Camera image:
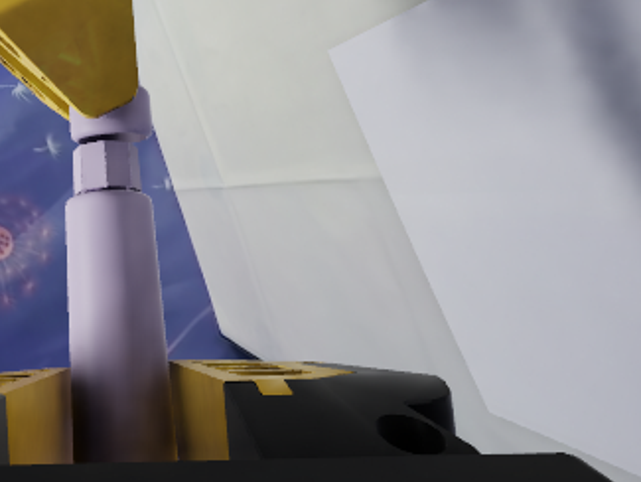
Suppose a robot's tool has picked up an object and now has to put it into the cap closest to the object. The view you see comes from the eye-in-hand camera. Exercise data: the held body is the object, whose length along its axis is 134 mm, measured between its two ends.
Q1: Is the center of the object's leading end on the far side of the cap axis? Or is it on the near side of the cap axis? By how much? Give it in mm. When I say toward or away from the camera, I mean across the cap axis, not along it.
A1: Hard to tell from this view: somewhere between 10 mm to the near side and 3 mm to the far side. A closer look or another angle would help.

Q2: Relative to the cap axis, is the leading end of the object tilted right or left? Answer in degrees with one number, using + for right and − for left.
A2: 0

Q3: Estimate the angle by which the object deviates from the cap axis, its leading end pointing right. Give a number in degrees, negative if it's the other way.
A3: 0

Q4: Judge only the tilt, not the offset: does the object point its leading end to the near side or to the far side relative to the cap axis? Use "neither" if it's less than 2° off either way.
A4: far side

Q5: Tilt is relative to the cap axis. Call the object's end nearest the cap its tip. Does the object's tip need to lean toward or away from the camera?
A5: It needs to lean toward the camera.

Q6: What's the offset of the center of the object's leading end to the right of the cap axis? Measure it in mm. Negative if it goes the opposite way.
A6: -2
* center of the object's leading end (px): (105, 150)
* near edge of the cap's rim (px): (112, 133)
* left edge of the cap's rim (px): (77, 141)
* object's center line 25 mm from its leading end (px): (111, 250)
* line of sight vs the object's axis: 73°
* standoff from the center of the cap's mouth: 3 mm
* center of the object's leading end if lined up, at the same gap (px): (113, 150)
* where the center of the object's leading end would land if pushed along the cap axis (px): (104, 139)
